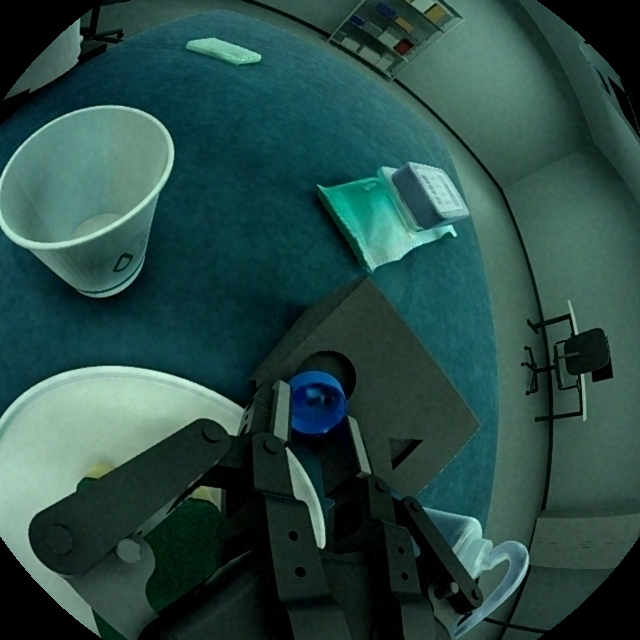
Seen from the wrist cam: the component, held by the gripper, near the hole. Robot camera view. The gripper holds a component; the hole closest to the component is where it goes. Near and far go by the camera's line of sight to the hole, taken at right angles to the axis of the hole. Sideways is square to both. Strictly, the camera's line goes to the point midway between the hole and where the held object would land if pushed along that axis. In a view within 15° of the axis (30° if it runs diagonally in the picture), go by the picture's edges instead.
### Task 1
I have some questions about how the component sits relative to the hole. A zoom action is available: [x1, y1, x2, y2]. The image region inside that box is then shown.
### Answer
[210, 310, 380, 480]
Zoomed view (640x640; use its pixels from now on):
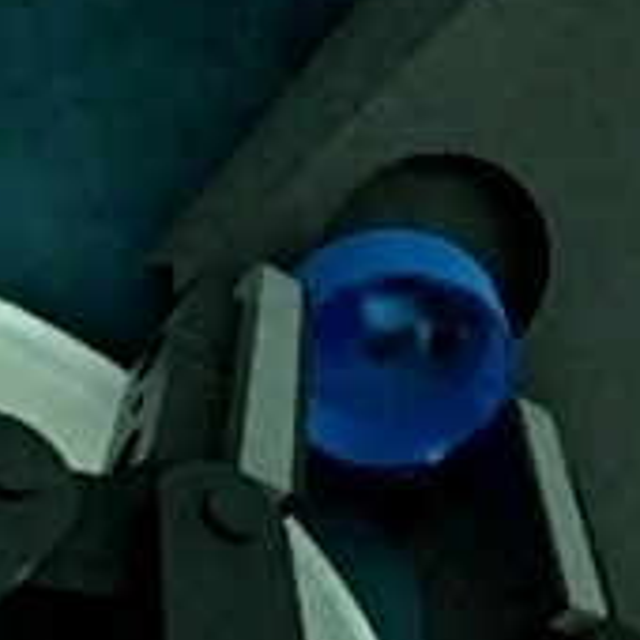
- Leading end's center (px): [385, 330]
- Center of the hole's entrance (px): [434, 271]
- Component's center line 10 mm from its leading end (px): [394, 374]
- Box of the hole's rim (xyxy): [312, 152, 550, 381]
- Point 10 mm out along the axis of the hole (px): [454, 297]
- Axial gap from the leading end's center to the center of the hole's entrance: 3.7 mm
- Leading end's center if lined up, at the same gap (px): [441, 281]
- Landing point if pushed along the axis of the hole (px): [380, 320]
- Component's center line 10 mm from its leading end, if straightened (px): [402, 362]
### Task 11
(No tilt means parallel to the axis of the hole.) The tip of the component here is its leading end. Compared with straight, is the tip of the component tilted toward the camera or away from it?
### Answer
The tip is tilted 5° toward the camera.
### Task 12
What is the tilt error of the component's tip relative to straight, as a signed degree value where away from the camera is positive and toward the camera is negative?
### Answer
-5°
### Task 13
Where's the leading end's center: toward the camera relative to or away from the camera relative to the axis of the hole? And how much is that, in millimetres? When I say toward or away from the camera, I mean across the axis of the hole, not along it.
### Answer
1.9 mm away
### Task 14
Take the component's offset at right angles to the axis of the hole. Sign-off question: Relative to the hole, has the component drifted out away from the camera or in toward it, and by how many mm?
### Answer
Out away from the camera, 1.9 mm
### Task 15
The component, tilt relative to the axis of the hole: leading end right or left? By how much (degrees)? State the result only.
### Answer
9° right
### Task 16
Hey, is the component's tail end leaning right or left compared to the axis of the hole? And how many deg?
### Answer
9° left
